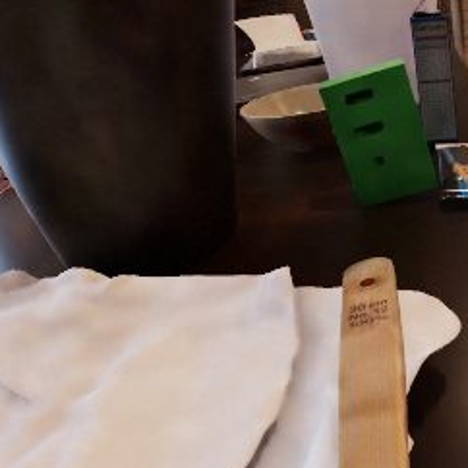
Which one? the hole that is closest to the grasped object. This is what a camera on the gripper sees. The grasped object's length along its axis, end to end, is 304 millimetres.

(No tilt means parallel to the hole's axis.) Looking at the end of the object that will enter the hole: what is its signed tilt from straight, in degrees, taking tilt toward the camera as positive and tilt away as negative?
-4.0°
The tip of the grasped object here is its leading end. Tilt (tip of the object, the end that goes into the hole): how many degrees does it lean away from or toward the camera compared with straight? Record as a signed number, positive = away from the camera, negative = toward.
4.0°
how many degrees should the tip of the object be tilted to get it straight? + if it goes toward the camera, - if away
+4.0°
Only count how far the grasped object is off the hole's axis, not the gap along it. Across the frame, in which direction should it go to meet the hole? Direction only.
right
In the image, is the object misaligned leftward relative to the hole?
Yes
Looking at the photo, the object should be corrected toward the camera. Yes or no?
Yes
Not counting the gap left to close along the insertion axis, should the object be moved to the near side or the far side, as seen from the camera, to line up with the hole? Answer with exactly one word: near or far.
near
